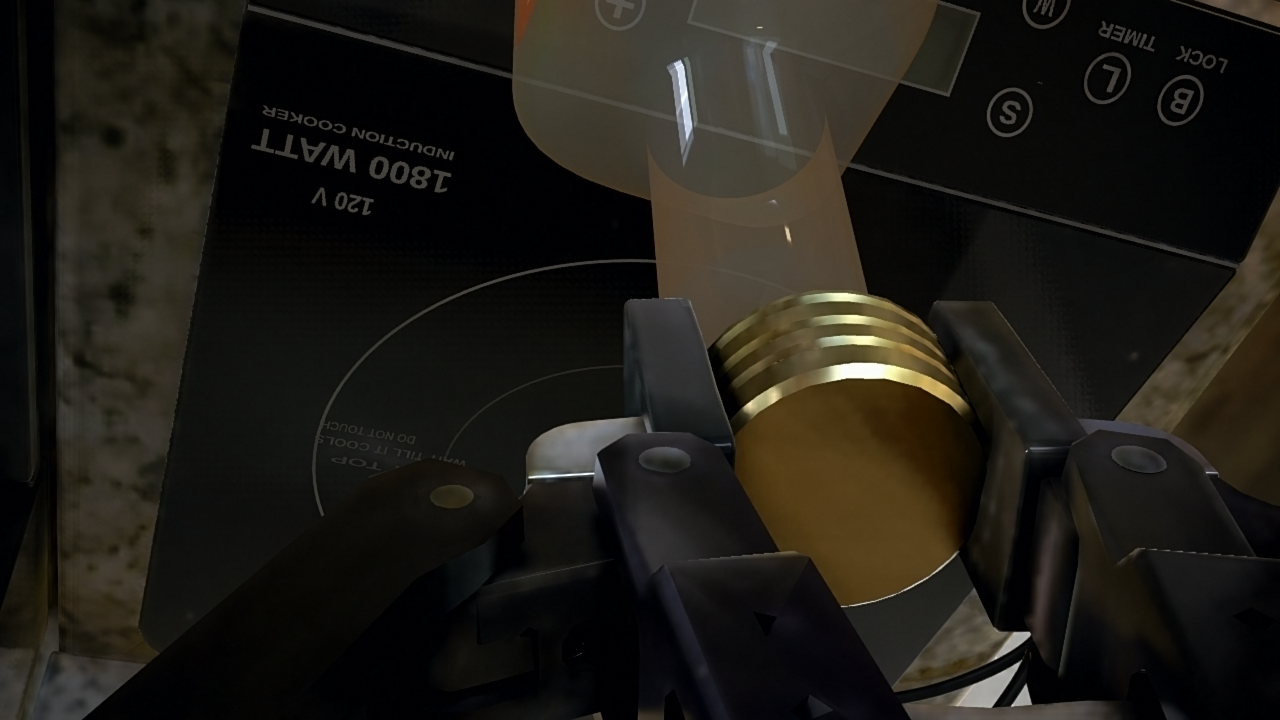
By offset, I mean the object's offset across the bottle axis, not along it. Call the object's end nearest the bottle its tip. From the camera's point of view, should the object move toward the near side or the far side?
Toward the near side.
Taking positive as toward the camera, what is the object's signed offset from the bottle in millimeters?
-2 mm
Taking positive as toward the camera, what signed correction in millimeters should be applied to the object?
+2 mm
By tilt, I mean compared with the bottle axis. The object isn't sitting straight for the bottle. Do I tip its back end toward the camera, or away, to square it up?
Away
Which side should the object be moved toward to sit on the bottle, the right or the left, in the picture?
left
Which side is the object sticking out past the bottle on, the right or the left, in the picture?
right
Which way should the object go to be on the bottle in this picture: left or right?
left
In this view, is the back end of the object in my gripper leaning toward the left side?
No
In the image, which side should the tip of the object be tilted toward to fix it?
Right
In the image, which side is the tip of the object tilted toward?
Left
